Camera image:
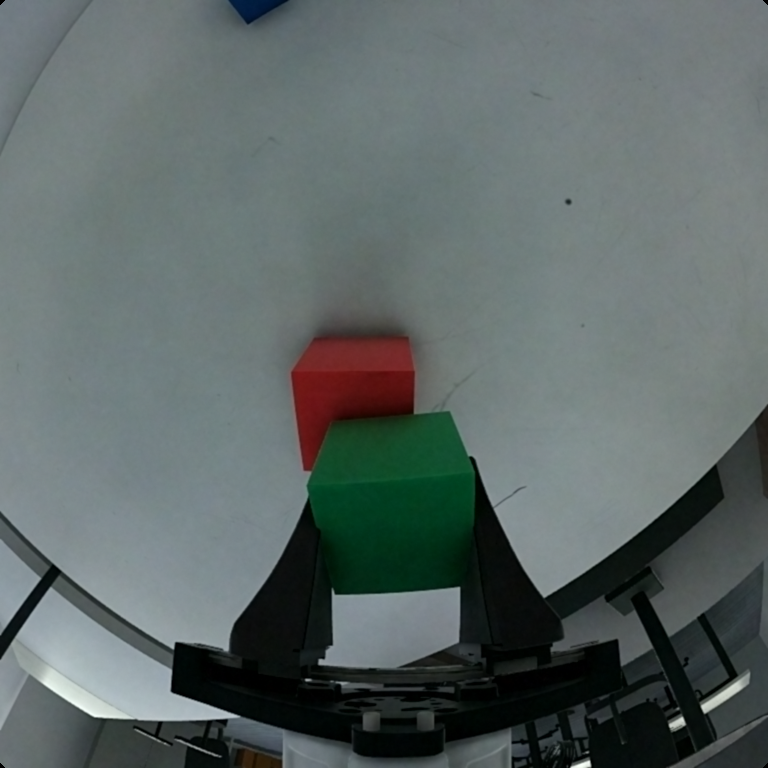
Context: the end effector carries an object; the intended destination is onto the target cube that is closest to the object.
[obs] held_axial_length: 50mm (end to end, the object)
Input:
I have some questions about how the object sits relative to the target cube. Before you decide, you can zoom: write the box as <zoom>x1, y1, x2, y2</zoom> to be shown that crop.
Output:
<zoom>210, 250, 600, 640</zoom>
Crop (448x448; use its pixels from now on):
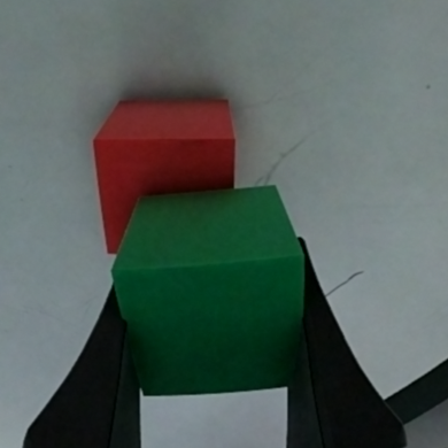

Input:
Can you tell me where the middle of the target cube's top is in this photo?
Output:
(165, 202)

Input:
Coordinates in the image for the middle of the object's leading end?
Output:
(213, 250)

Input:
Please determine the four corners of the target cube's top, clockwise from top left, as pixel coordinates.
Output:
(91, 139), (236, 138), (232, 256), (106, 255)

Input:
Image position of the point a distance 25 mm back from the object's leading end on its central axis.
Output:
(213, 287)

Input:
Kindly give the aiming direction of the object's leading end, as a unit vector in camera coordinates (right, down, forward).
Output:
[0.02, -0.29, 0.96]

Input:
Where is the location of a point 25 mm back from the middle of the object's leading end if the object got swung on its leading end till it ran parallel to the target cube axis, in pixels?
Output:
(214, 294)

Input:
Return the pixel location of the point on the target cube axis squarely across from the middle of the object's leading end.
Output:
(164, 207)

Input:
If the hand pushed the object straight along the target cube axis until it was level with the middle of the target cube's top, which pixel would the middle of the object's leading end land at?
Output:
(213, 244)

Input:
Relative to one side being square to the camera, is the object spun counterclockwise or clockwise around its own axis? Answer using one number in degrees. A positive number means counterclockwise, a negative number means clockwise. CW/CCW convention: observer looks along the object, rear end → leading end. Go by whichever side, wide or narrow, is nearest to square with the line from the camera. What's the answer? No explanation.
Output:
+4

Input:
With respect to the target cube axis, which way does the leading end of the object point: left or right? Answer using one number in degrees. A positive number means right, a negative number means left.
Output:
+1

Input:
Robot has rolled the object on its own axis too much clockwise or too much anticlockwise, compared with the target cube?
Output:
anticlockwise

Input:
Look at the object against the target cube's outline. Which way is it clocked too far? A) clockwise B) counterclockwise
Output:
B

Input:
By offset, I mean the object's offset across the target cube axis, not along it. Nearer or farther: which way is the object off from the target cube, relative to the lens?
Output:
Farther

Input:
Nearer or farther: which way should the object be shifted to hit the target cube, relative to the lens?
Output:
Nearer

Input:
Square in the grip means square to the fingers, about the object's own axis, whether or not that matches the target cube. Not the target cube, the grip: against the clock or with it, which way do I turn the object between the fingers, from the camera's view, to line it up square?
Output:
with

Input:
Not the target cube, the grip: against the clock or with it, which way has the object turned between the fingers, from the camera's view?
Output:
against

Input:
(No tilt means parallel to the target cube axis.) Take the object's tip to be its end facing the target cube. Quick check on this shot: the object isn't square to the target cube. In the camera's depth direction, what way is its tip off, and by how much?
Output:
Away from the camera, 6°

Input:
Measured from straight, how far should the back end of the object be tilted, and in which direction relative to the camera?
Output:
6°, away from the camera
